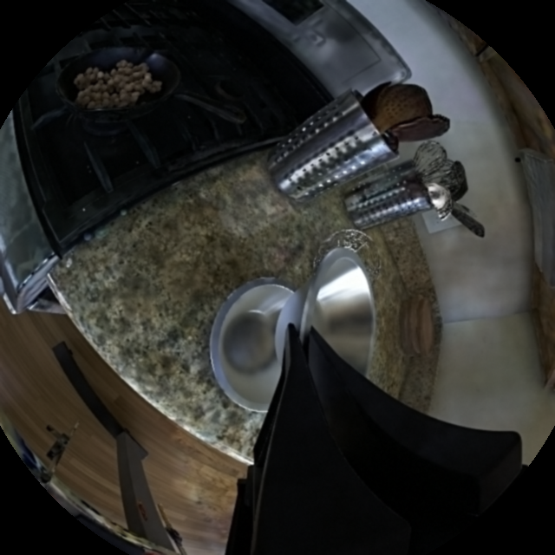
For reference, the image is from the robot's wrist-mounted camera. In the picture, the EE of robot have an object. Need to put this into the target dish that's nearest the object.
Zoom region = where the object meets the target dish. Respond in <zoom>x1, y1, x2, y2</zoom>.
<zoom>160, 210, 410, 460</zoom>
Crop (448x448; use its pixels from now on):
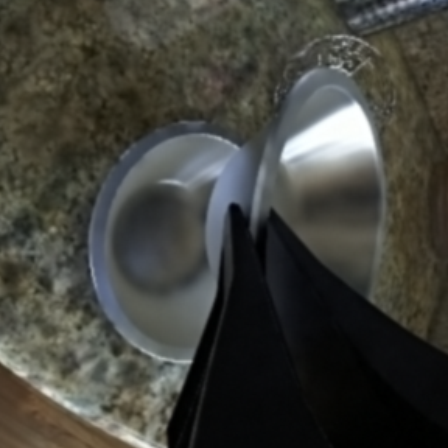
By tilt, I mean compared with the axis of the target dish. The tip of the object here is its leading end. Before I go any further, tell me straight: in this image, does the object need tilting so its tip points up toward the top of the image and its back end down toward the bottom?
No
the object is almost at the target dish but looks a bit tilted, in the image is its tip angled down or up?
its tip is angled up.
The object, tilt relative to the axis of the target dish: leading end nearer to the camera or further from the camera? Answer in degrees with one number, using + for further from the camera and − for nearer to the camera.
-11
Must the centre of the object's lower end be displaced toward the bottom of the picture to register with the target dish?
yes
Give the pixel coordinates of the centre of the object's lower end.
(253, 223)
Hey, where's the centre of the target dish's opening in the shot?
(208, 243)
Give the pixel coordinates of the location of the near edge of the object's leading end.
(204, 219)
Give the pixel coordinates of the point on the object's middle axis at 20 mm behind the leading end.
(287, 226)
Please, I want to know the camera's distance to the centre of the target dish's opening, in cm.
22.3 cm
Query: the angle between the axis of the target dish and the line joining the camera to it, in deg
39
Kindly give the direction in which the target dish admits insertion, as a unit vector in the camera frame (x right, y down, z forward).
[-0.63, 0.18, 0.76]
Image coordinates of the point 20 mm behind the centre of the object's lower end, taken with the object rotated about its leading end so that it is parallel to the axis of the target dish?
(283, 223)
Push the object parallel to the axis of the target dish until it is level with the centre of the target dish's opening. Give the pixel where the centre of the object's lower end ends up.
(209, 222)
